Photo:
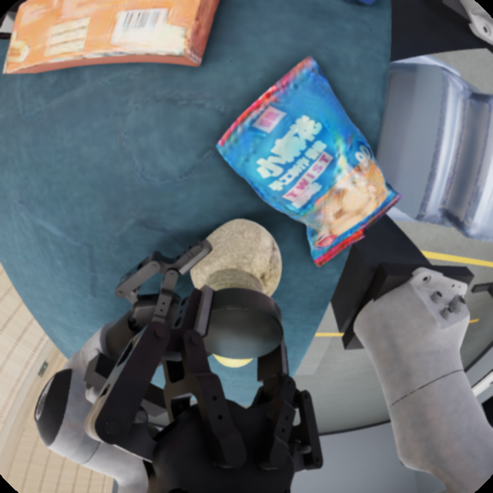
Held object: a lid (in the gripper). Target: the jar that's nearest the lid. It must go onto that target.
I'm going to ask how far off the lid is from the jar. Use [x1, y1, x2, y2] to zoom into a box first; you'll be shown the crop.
[170, 240, 330, 400]
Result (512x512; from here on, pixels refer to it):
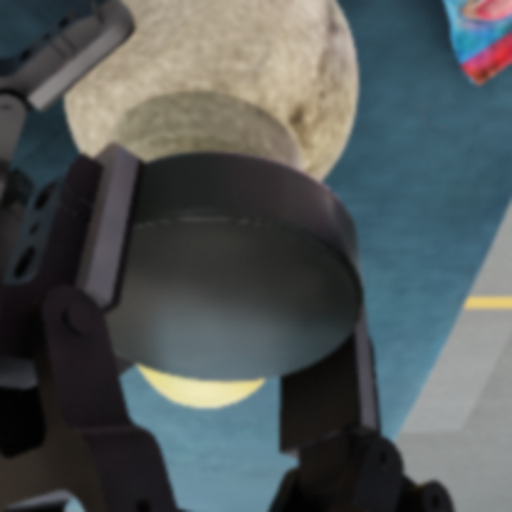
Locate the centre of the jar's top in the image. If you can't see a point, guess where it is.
[196, 211]
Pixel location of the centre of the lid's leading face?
[220, 248]
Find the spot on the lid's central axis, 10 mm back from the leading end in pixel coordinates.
[218, 283]
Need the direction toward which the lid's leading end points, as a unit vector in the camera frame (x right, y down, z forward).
[0.03, -0.53, 0.85]
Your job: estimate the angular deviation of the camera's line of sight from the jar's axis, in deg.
48.7
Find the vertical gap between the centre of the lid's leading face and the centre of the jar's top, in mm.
24.4
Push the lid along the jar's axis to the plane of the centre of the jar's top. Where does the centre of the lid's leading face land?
[227, 171]
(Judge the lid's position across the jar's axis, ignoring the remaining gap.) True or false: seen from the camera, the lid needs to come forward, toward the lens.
False
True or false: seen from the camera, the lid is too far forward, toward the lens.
True
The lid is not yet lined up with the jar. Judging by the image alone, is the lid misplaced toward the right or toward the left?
Toward the right
